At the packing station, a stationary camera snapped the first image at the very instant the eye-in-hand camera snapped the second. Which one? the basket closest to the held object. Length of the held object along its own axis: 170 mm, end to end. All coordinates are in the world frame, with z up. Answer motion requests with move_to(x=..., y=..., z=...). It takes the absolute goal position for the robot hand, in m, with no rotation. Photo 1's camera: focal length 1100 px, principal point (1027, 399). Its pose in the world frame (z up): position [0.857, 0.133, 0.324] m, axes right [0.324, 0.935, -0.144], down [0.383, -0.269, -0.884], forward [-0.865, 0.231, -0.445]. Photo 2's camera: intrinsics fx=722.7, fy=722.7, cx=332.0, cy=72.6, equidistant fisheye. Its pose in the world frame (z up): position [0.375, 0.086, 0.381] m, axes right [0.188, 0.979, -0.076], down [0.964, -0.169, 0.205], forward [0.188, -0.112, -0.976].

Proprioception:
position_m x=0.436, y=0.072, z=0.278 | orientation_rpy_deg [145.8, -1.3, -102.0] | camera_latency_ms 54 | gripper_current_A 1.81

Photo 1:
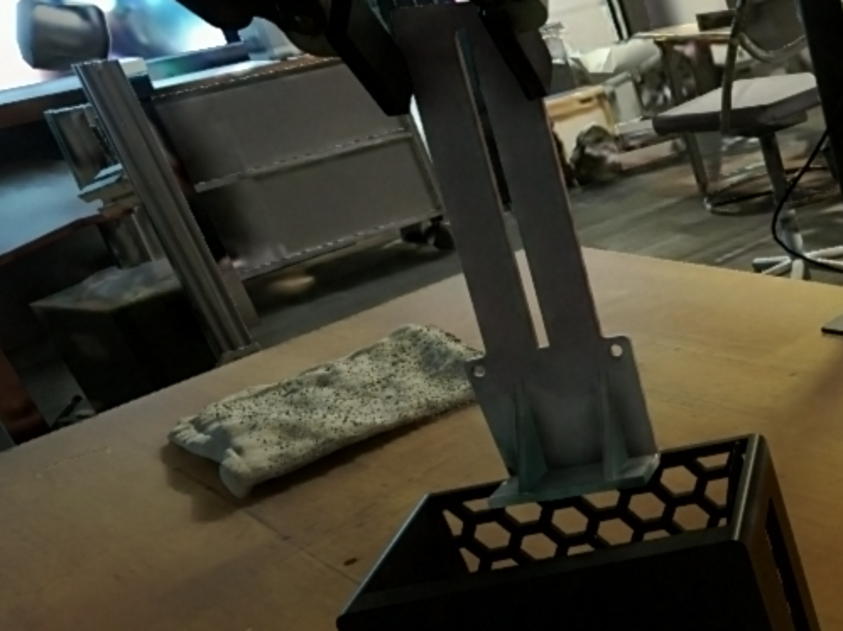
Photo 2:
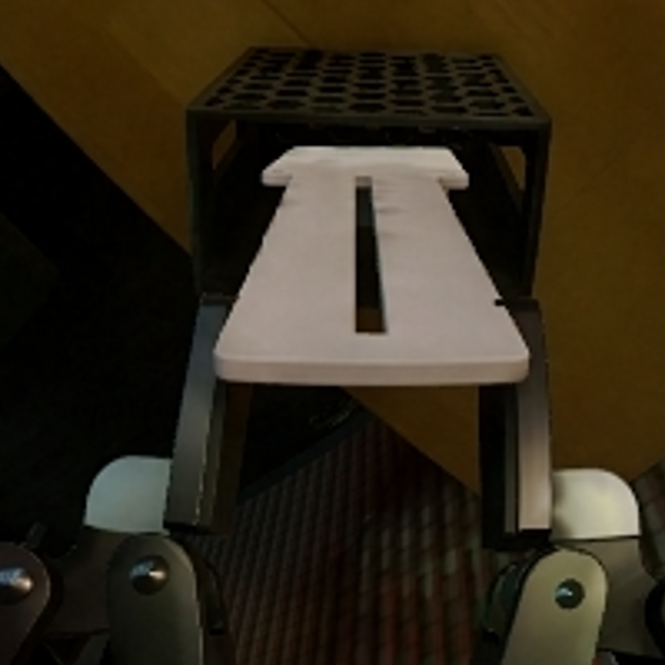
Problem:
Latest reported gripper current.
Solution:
1.81 A
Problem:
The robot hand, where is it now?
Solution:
x=0.436, y=0.072, z=0.278
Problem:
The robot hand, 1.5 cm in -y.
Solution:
move_to(x=0.436, y=0.057, z=0.278)
